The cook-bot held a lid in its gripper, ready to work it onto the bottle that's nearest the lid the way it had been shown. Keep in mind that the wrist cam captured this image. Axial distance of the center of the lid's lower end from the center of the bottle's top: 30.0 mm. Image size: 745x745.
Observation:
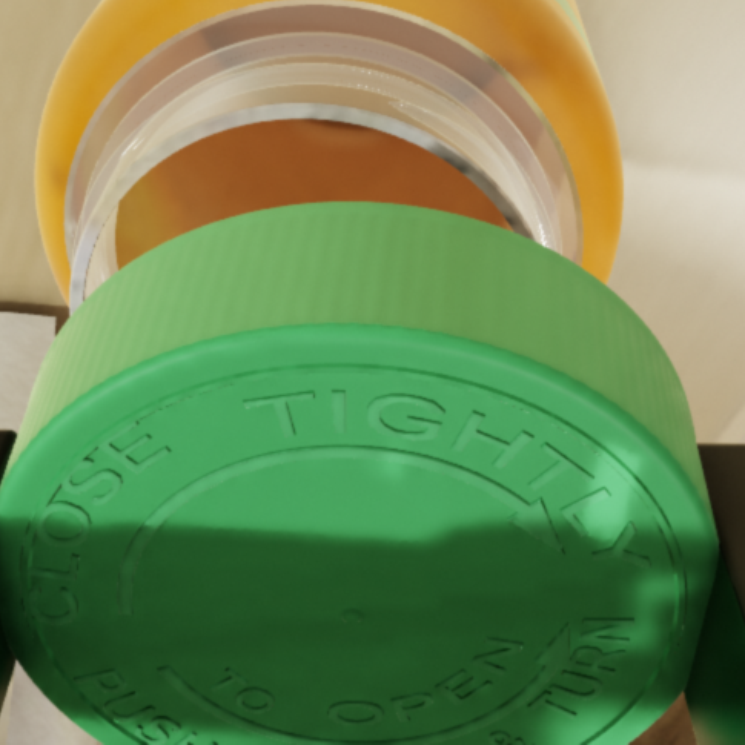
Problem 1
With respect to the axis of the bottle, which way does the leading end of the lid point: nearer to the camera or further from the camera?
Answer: Nearer
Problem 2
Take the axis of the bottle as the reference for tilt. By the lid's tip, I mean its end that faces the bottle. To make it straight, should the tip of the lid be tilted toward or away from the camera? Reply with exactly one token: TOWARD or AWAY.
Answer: AWAY
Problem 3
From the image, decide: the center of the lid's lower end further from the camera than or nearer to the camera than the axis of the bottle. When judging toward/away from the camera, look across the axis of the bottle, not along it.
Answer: Nearer
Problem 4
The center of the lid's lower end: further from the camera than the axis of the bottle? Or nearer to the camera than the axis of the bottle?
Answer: Nearer
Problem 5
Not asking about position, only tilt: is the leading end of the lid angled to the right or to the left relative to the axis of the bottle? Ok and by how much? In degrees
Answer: Left, 1°
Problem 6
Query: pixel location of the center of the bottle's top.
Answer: [310, 330]
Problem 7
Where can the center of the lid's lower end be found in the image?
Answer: [359, 477]
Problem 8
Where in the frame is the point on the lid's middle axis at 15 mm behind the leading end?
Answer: [353, 589]
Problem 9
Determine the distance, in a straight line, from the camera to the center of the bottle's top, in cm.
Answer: 16.8 cm
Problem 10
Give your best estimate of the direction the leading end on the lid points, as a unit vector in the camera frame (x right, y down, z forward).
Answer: [0.03, -0.58, 0.81]
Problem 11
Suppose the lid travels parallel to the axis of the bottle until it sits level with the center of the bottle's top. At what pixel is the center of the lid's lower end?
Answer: [370, 331]
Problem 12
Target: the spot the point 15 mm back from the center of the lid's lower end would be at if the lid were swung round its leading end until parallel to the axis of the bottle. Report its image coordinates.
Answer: [351, 574]
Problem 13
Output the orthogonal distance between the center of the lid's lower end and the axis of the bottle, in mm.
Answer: 7.6 mm
